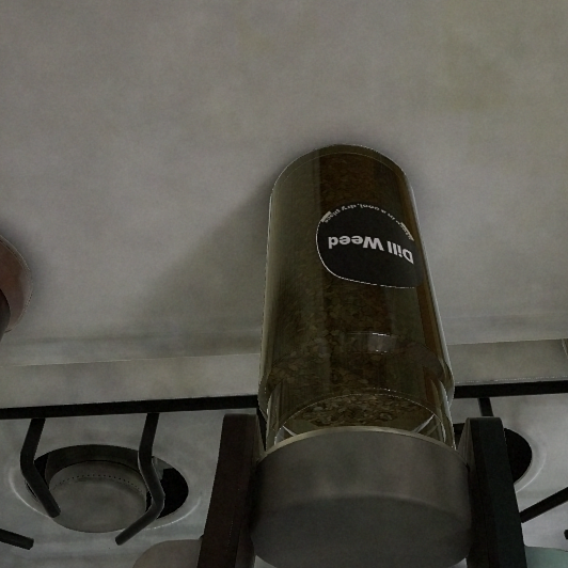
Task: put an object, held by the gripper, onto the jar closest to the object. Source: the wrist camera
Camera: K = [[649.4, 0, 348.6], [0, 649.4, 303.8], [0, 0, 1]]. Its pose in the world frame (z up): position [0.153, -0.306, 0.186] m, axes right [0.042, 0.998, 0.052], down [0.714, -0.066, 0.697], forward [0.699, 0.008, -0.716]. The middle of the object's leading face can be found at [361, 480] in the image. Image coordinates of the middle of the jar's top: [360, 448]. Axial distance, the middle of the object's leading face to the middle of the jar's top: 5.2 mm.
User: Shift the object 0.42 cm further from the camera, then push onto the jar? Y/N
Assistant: No. That move goes the wrong way. Swing the object's rear end 4° to the right and 5° nearer to the camera, pivoting on its leading end. Move the object 0.42 cm nearer to the camera. Then push it straight on.

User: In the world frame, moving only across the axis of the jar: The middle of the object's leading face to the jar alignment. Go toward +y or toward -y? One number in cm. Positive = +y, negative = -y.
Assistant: 0.03

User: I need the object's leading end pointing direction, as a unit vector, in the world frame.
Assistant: [-0.08, 0.07, -0.99]

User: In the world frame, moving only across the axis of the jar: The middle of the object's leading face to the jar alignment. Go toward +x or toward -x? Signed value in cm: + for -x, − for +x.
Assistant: 0.42

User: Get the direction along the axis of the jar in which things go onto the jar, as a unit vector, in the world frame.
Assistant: [0.00, 0.00, -1.00]
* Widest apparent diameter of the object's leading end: 220 px
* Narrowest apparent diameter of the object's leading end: 100 px
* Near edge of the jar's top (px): [356, 388]
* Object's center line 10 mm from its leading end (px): [361, 528]
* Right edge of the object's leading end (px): [471, 479]
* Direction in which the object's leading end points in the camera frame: [0.01, -0.75, 0.66]
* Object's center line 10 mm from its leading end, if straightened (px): [364, 526]
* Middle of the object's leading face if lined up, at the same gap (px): [361, 469]
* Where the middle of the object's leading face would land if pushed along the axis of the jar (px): [359, 459]
